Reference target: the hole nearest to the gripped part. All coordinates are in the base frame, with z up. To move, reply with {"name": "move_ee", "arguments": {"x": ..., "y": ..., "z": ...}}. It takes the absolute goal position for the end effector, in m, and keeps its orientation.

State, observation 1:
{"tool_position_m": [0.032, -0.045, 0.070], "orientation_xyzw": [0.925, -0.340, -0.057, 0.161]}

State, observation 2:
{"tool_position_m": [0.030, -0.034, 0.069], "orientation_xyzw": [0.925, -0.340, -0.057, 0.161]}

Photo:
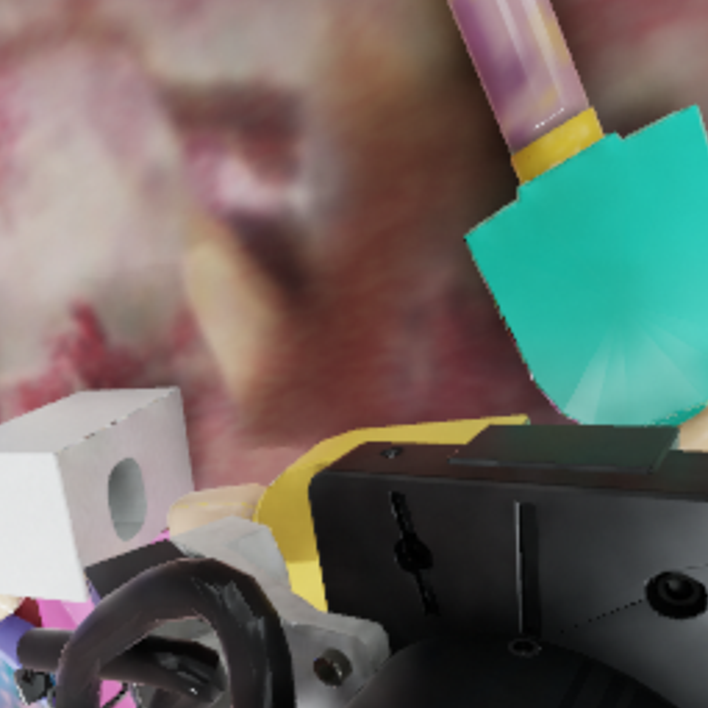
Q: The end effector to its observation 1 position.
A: {"name": "move_ee", "arguments": {"x": 0.032, "y": -0.045, "z": 0.070}}
